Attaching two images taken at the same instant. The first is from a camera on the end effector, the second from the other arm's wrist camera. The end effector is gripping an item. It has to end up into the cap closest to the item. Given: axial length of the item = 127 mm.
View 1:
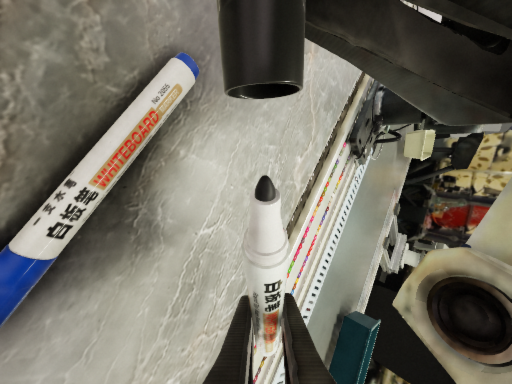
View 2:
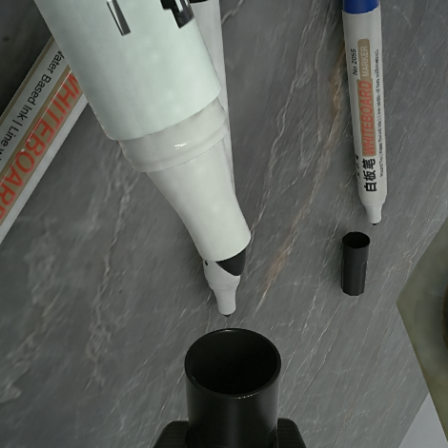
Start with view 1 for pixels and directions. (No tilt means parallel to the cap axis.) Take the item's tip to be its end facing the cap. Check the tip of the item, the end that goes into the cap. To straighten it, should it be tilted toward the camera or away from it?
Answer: Away from it
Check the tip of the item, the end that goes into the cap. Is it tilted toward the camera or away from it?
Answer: Toward the camera
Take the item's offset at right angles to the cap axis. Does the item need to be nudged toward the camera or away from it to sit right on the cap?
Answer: Away from it
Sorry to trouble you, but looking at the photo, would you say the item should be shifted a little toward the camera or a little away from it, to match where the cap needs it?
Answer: away
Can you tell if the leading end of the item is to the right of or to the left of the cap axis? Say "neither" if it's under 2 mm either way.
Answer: neither
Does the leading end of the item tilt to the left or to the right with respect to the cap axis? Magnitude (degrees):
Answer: 1° right
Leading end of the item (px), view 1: x=265, y=175
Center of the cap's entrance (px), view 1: x=263, y=92
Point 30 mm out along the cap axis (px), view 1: x=267, y=237
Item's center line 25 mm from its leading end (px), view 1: x=265, y=248
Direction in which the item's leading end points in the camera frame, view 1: [-0.04, -0.78, -0.62]
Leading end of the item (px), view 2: x=239, y=274
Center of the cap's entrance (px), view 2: x=232, y=359
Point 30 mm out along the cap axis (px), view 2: x=232, y=172
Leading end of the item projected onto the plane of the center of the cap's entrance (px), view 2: x=238, y=359
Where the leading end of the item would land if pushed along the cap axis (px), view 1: x=262, y=91
